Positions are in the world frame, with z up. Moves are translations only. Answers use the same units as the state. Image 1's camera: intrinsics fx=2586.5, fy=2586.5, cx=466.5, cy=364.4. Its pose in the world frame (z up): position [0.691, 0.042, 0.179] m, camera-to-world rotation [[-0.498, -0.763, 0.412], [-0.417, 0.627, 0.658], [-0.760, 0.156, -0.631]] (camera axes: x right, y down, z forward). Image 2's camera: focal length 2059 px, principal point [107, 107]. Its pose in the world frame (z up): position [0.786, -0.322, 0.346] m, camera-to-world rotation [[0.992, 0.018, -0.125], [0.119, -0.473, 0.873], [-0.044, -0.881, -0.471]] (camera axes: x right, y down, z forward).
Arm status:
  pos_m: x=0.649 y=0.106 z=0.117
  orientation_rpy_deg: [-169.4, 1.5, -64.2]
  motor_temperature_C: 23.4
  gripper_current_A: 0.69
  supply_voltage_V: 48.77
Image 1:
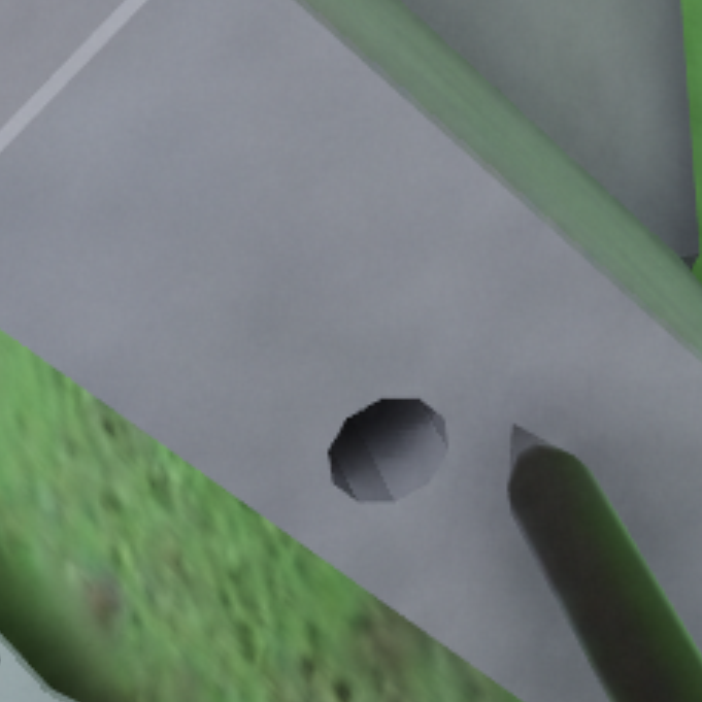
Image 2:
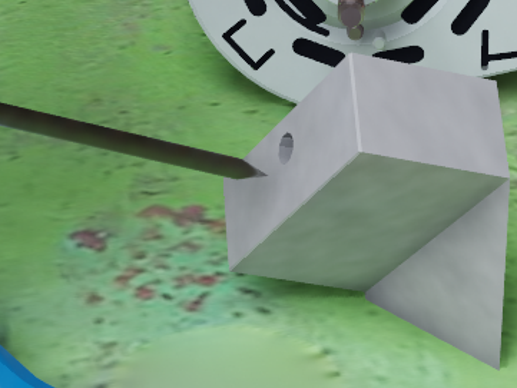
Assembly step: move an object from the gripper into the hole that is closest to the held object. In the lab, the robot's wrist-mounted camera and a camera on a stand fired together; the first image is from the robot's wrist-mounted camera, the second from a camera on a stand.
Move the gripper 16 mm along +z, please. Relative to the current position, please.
x=0.000 y=0.000 z=0.016
